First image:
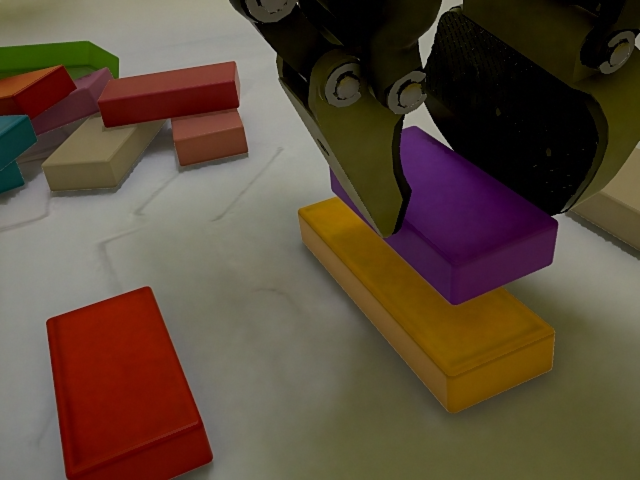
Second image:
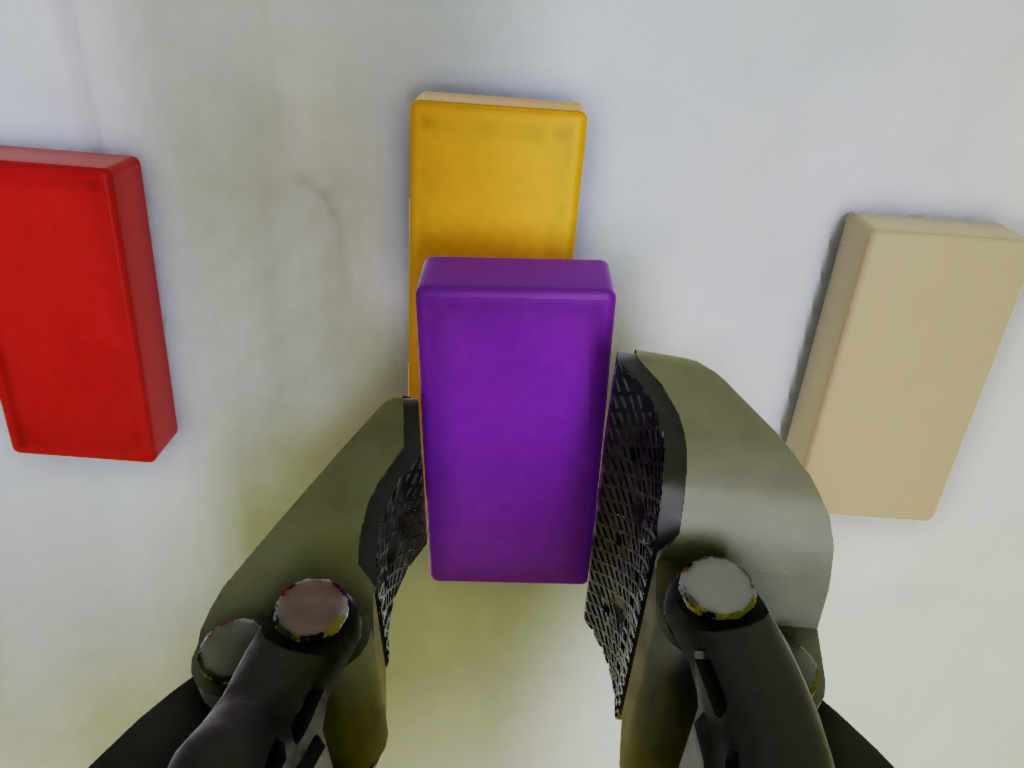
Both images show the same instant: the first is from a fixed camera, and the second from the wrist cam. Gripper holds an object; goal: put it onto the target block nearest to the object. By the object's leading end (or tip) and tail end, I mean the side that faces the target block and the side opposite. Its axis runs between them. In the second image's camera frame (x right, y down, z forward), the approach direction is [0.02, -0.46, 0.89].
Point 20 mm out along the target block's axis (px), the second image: (478, 408)
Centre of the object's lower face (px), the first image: (431, 224)
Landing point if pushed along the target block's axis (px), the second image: (514, 382)
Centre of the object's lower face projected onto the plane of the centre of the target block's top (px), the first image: (433, 260)

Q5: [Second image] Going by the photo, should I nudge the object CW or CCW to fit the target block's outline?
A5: Nudge it 3° CW.
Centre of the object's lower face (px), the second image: (513, 412)
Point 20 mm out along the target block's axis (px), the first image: (400, 195)
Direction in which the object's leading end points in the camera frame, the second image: [0.02, -0.53, 0.85]
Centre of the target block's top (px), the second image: (485, 356)
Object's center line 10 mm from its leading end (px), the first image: (432, 192)
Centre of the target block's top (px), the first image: (404, 258)
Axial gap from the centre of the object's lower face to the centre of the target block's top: 12 mm

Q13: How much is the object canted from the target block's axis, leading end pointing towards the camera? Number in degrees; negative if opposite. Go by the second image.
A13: +5

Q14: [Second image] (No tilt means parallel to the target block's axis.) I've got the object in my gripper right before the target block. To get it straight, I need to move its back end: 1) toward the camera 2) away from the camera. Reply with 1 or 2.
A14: 1

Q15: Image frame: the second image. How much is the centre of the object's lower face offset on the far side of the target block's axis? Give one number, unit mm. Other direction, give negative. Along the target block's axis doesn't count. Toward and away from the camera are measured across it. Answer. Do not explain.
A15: +5
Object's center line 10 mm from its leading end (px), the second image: (512, 446)
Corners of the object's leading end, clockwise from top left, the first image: (329, 190), (415, 161), (555, 265), (453, 309)

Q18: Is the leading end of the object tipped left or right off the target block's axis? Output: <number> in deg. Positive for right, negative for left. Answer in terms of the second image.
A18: -1
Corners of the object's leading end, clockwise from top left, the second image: (423, 253), (610, 257), (584, 539), (436, 535)
